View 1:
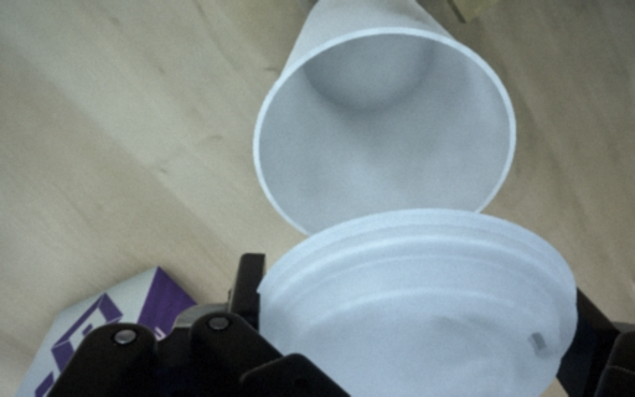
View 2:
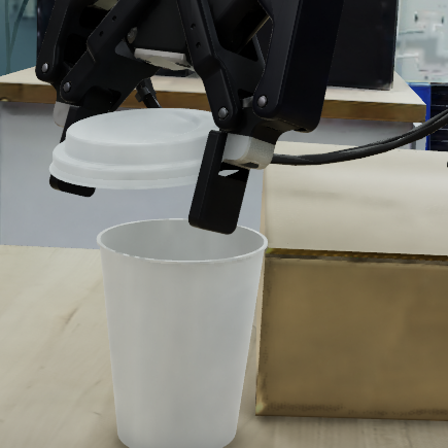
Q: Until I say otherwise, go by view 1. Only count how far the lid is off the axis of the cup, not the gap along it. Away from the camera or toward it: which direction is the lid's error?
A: Away from the camera.

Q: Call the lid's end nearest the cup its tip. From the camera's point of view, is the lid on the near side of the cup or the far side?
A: The far side.

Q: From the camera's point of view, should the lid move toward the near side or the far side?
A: Toward the near side.

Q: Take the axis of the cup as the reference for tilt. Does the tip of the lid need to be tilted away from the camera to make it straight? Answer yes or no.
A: yes

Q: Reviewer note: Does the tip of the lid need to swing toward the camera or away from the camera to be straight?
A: The tip needs to swing 6° away from the camera.

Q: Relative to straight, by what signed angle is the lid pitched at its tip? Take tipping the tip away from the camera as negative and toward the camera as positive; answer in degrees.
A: +6°
